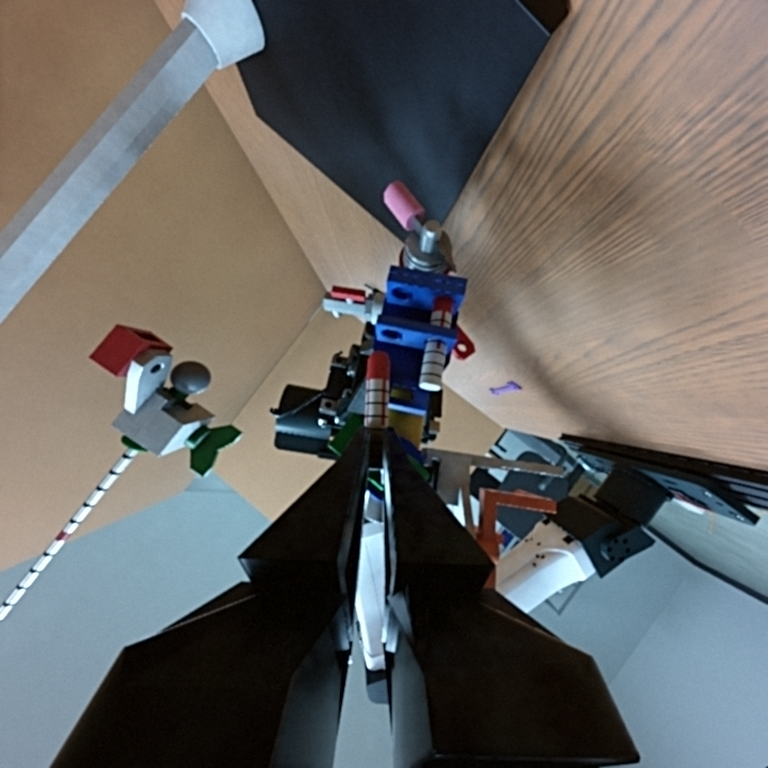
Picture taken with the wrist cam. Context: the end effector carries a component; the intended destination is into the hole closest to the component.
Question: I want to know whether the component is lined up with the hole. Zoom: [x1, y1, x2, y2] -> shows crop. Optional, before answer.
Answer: [260, 260, 440, 440]
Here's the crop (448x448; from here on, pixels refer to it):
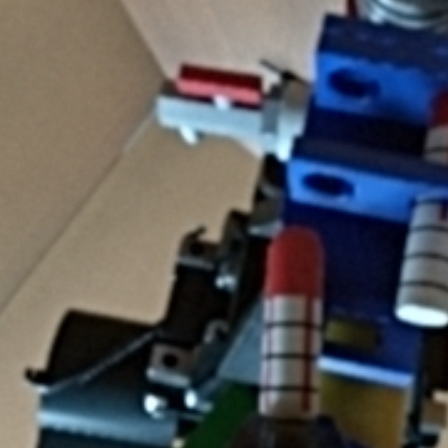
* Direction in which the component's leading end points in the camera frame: [0.03, -0.98, 0.21]
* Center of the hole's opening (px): [329, 186]
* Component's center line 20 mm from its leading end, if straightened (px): [270, 348]
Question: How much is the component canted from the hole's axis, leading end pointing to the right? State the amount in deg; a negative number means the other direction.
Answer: -10
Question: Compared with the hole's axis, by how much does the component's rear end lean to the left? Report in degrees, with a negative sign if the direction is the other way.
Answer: -10
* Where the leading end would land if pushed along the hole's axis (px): [311, 168]
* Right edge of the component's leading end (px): [319, 234]
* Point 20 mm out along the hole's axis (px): [306, 291]
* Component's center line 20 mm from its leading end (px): [292, 350]
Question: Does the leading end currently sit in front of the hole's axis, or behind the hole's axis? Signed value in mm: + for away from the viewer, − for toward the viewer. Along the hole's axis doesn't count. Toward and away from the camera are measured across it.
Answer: -5.8
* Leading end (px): [296, 233]
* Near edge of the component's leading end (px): [297, 225]
